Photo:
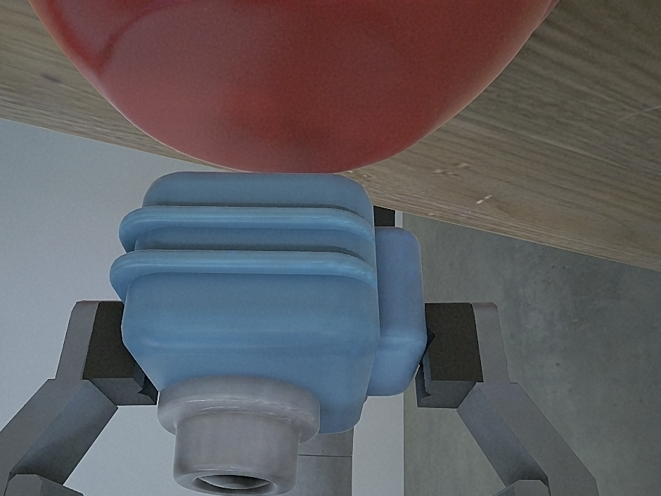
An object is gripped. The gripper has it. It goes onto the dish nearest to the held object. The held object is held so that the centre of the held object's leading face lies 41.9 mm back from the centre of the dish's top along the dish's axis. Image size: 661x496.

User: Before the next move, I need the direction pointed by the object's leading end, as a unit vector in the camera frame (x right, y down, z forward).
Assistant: [0.01, -0.86, 0.50]
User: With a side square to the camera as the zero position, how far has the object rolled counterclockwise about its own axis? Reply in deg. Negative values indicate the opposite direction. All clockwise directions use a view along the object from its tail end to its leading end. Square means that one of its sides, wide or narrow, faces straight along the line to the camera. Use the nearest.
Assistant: 6
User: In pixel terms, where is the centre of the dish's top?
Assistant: (273, 108)
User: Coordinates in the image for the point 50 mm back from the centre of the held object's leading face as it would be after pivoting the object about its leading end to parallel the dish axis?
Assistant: (250, 475)
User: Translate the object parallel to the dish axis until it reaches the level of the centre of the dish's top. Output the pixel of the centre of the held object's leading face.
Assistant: (280, 91)
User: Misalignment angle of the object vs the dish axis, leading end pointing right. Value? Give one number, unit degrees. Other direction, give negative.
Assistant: -1
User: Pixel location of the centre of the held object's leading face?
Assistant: (267, 249)
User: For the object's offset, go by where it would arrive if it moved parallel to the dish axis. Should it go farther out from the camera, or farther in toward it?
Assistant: Farther out from the camera, 8.0 mm.
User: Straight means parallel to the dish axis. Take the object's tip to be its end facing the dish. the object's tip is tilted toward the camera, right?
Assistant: no
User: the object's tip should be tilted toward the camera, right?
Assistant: yes
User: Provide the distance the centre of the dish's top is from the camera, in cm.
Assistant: 15.9 cm
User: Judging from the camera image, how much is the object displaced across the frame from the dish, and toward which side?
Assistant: 1.3 mm toward the right
